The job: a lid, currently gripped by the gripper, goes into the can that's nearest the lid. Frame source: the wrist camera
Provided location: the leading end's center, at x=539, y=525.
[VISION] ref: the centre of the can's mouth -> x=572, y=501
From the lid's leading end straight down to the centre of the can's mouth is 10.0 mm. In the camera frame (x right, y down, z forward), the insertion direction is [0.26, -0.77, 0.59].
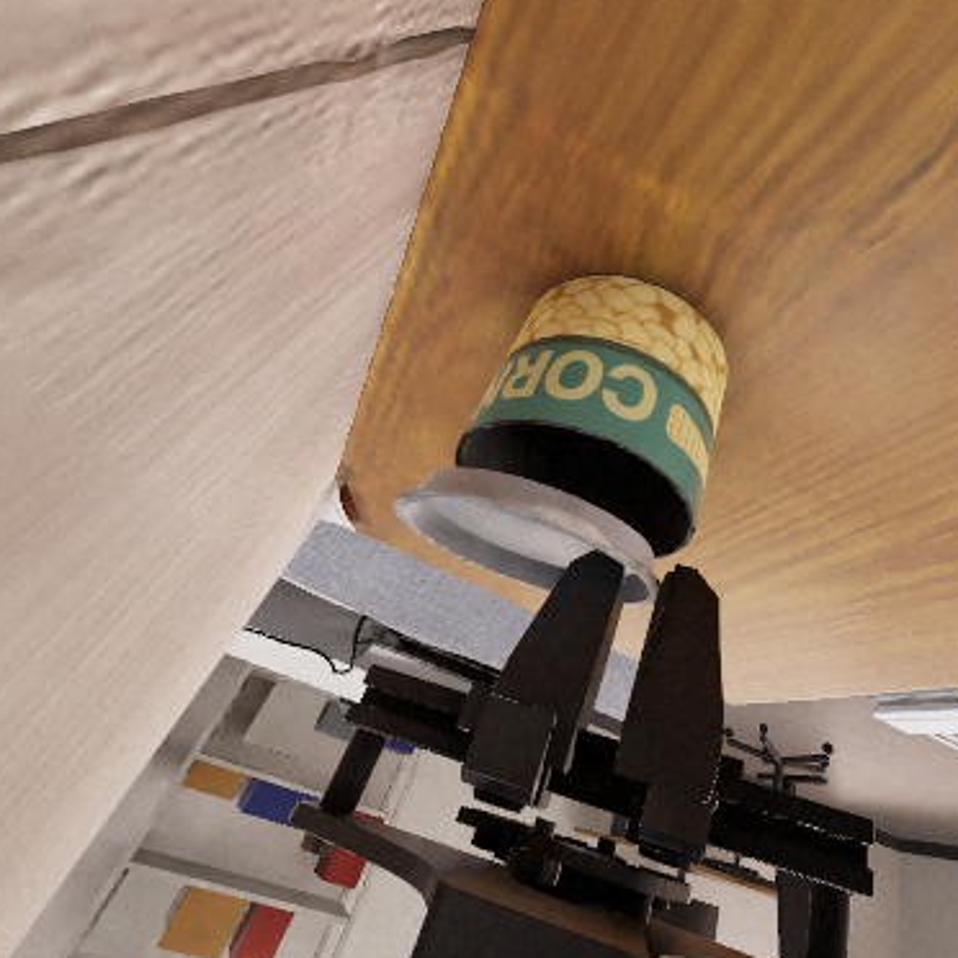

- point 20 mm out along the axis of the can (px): x=546, y=571
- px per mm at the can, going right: 3.8
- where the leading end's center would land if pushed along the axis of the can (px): x=552, y=492

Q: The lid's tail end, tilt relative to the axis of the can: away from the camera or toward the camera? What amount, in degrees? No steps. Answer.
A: 9 degrees away

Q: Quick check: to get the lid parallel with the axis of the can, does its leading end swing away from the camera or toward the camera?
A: away

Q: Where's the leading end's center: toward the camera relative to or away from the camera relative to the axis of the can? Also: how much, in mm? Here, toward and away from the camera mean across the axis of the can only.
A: 0.7 mm toward

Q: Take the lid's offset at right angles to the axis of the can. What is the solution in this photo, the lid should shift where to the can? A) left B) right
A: B

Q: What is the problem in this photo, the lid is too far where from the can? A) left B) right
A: A
